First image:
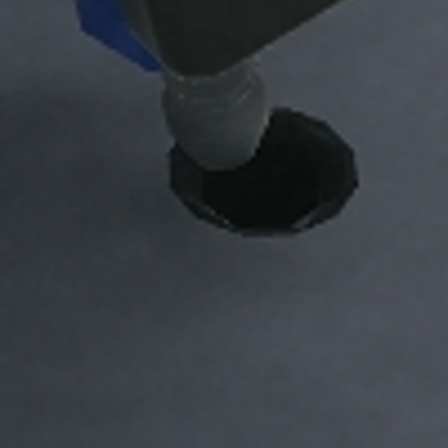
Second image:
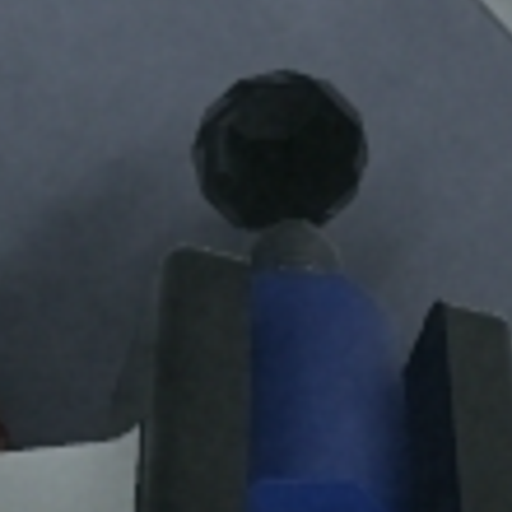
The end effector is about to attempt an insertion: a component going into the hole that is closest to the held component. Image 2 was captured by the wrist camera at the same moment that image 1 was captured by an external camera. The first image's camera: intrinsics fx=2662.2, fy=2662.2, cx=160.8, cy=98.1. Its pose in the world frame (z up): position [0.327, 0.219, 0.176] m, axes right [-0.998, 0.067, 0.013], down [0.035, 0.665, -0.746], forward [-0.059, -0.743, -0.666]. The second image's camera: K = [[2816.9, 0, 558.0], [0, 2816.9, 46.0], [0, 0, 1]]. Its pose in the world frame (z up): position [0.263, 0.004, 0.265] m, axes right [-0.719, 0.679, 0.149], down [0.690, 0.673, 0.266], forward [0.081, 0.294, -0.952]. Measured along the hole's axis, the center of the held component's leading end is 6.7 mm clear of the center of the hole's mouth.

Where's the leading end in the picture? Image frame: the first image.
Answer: (224, 147)
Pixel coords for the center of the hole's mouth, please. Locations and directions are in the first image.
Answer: (262, 169)
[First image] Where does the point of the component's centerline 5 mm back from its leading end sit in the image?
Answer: (216, 105)
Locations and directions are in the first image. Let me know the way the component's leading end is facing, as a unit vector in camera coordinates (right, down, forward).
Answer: [0.15, 0.65, 0.74]
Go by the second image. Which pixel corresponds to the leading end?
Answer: (292, 242)
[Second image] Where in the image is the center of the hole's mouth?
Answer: (280, 154)
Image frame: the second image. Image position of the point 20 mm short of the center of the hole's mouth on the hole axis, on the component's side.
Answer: (294, 229)
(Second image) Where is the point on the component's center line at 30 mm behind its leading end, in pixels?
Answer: (298, 443)
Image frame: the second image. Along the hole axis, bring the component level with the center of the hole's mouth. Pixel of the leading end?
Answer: (288, 216)
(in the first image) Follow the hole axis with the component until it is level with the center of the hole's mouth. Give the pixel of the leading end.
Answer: (222, 210)
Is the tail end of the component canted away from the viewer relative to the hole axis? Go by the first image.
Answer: no
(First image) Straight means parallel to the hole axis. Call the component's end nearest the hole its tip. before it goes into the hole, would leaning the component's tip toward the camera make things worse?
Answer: no
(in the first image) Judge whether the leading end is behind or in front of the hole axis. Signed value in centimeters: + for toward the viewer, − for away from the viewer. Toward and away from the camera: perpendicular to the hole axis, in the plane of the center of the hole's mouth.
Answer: 0.49
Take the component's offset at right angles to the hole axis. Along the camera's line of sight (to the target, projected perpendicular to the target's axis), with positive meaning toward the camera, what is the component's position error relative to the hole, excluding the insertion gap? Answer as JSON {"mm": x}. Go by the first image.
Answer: {"mm": 4.9}
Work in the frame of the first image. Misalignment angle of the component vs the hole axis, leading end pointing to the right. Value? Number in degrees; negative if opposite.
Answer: 9
